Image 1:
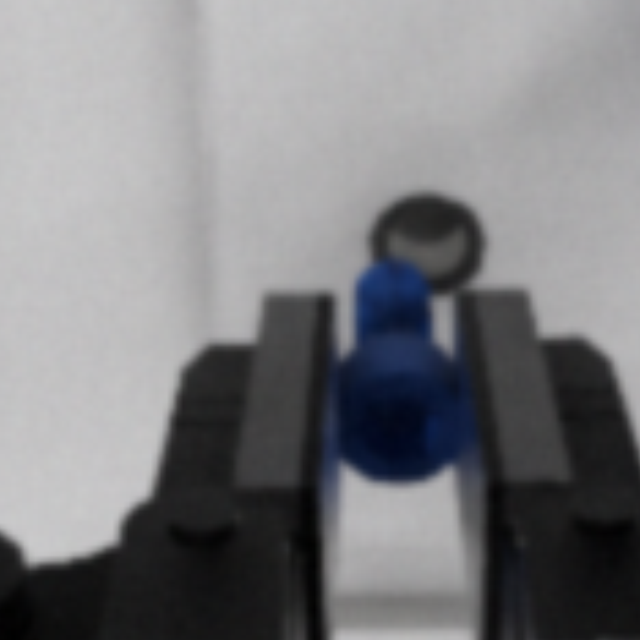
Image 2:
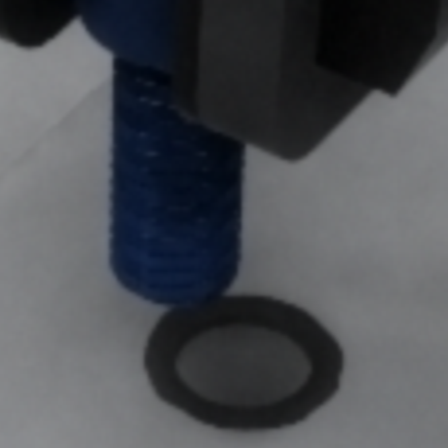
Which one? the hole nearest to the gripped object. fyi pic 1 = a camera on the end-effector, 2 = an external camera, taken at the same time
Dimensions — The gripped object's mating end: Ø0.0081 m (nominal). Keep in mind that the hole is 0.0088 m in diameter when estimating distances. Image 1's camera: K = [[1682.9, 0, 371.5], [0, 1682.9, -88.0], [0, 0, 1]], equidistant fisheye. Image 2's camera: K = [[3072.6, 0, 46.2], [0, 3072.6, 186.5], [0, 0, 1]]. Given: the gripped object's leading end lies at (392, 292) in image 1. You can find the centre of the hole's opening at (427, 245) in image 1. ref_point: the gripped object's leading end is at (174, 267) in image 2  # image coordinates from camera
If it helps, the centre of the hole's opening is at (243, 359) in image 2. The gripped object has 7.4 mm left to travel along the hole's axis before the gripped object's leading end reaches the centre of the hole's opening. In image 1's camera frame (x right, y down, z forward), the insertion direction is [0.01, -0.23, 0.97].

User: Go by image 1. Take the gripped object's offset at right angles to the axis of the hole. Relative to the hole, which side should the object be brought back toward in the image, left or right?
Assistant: Right
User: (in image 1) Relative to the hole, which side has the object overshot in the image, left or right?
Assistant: Left
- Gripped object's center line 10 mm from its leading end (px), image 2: (177, 144)
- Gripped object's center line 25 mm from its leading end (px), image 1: (395, 412)
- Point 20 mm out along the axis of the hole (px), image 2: (252, 114)
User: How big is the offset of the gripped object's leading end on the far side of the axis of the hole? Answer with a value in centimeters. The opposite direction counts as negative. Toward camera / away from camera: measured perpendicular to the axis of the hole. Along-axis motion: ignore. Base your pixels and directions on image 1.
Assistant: 0.21
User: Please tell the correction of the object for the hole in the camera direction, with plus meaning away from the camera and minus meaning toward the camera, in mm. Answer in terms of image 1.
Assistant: -2.1 mm
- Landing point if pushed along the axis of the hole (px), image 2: (173, 354)
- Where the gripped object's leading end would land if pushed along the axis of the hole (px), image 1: (392, 263)
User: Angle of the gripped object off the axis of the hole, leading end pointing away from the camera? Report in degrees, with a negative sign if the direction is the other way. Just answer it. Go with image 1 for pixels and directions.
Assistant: -0.6
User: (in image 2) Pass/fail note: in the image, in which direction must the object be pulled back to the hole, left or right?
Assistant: Right
